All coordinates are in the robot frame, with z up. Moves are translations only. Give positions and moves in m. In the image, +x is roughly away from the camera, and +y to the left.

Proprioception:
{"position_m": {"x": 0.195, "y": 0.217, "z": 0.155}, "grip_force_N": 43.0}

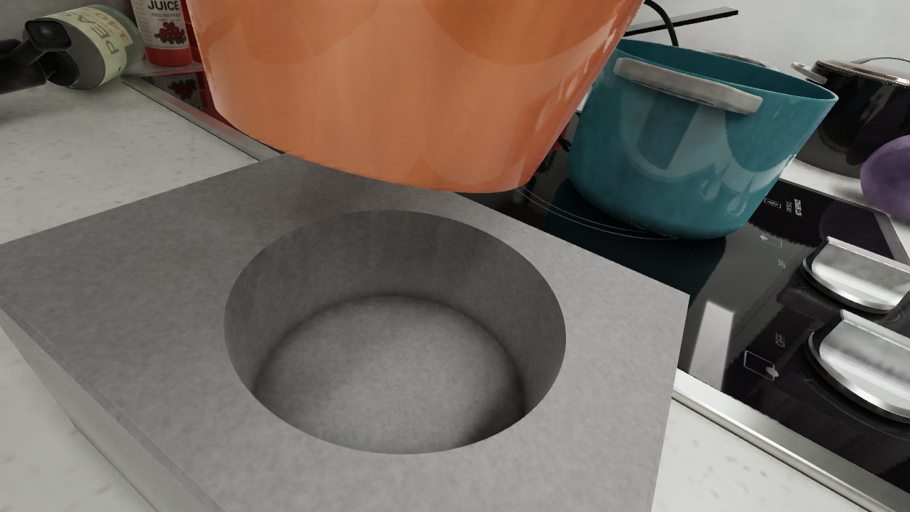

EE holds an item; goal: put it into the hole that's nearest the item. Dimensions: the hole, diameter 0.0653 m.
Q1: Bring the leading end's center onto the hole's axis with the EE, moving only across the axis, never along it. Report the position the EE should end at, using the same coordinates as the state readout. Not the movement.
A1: {"x": 0.188, "y": 0.211, "z": 0.155}
